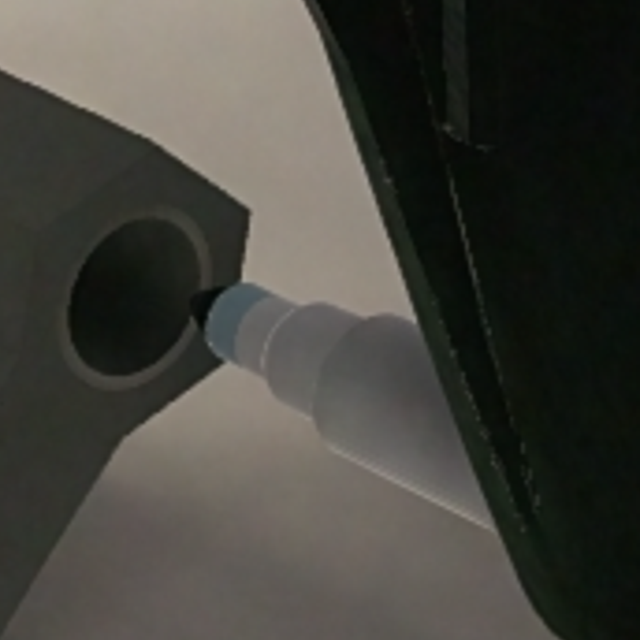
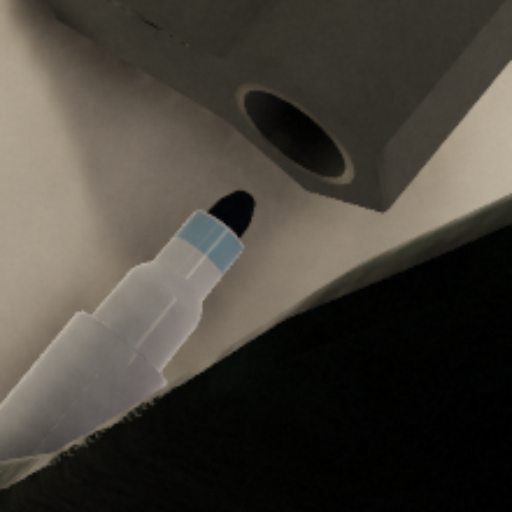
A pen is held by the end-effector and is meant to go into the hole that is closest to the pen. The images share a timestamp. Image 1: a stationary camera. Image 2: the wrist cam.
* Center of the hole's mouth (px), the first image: x=134, y=297
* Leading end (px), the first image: x=197, y=301
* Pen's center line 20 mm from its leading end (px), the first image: x=410, y=404
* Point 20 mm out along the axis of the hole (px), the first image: x=340, y=399
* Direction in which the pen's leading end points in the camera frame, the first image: [-0.55, -0.32, 0.78]
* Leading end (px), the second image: x=248, y=194
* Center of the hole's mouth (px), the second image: x=293, y=134
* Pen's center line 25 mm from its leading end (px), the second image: x=51, y=432
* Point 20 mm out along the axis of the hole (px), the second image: x=142, y=315
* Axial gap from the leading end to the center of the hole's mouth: 0.0072 m
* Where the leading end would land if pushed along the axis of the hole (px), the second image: x=303, y=129
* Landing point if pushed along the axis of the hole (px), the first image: x=125, y=265
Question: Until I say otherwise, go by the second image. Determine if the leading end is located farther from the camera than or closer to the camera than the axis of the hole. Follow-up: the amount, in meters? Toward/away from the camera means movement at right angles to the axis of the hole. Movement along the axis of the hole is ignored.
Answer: Closer, 0.0025 m
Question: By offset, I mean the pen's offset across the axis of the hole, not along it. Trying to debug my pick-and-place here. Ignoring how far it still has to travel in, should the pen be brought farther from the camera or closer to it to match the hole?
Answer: Farther
